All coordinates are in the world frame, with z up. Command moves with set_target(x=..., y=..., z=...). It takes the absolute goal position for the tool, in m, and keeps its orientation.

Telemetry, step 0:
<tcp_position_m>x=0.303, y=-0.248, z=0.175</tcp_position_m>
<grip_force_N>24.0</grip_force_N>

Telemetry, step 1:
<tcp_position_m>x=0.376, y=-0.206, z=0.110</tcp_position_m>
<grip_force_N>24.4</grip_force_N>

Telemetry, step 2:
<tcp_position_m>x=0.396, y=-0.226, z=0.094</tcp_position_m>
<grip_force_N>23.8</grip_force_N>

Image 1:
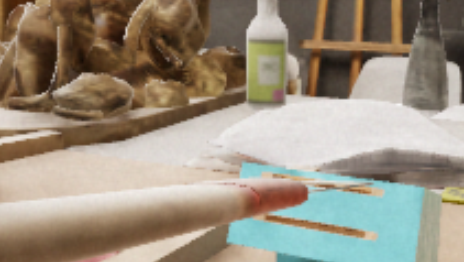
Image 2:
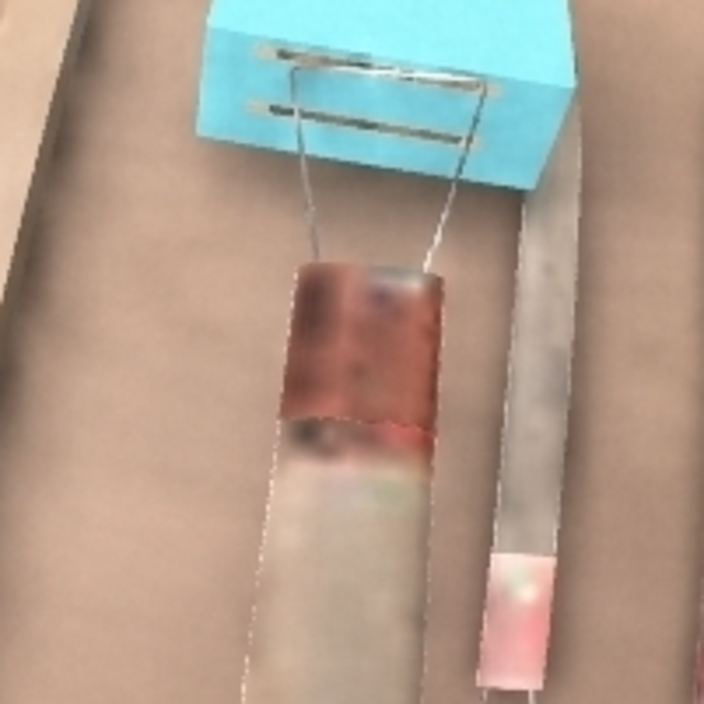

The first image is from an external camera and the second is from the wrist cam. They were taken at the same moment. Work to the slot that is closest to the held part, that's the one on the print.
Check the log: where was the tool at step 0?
x=0.303, y=-0.248, z=0.175
